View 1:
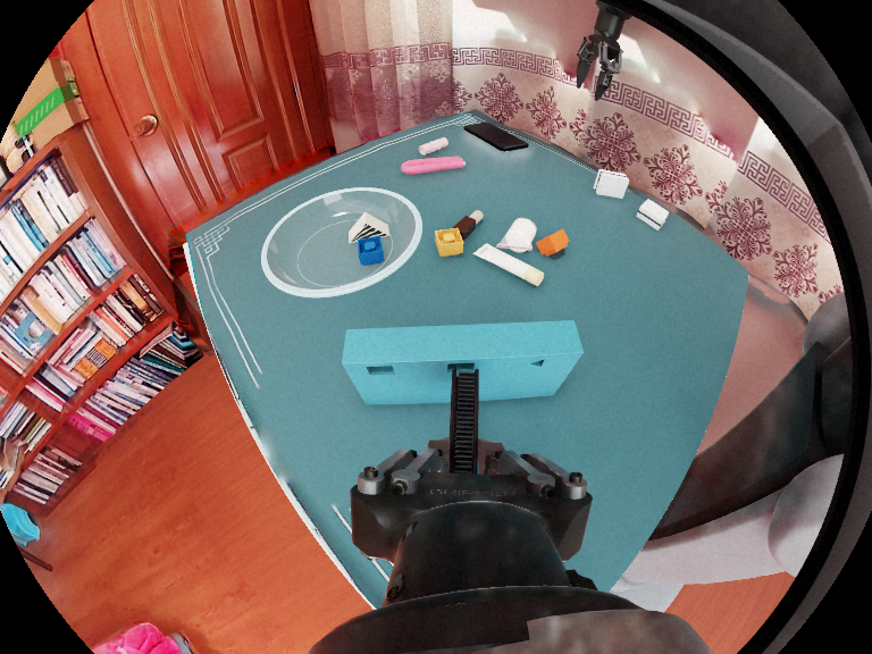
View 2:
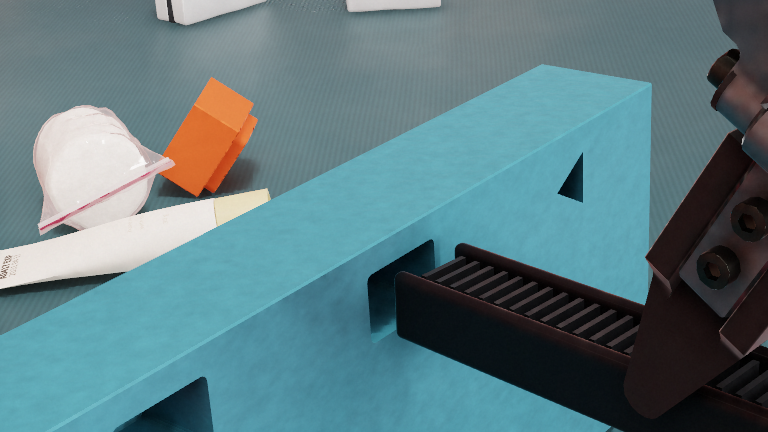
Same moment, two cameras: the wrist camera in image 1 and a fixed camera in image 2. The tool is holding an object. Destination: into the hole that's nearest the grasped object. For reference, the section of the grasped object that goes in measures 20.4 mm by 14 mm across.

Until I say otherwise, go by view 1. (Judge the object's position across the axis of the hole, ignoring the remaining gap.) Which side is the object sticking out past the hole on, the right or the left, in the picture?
right
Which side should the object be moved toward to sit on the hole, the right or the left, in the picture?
left
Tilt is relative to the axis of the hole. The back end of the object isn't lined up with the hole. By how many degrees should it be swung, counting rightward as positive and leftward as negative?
+6°
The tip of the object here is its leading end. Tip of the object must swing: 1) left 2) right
1
